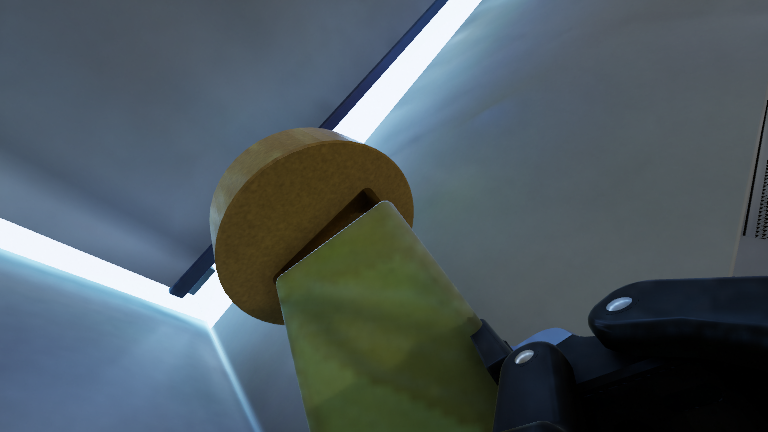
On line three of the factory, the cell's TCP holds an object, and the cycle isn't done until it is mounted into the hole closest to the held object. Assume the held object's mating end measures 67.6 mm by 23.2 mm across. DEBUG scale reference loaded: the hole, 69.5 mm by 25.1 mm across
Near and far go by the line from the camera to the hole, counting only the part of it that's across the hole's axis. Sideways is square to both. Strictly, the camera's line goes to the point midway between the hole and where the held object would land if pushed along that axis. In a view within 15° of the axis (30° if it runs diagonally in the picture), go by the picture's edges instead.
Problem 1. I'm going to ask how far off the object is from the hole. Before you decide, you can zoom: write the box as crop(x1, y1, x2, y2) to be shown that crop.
crop(170, 72, 530, 432)
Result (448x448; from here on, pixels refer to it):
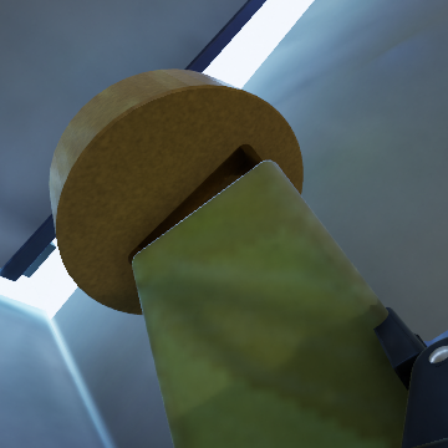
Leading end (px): [211, 217]
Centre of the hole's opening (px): [204, 213]
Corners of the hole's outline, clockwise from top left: [122, 260], [246, 139], [273, 174], [165, 283]
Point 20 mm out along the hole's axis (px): [225, 238]
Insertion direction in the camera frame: [-0.54, -0.41, 0.74]
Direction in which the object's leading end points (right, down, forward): [-0.44, -0.63, 0.64]
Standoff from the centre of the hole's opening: 10.2 mm
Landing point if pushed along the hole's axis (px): [201, 205]

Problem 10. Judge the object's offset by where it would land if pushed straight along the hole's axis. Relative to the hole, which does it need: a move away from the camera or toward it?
away

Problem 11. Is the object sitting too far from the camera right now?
No

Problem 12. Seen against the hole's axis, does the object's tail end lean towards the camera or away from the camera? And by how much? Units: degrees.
Away, 9.9°

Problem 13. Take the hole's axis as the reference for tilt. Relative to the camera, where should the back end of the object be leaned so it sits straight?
Toward the camera

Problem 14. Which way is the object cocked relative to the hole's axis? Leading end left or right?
Right

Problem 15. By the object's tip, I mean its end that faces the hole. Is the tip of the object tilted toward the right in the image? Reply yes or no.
yes
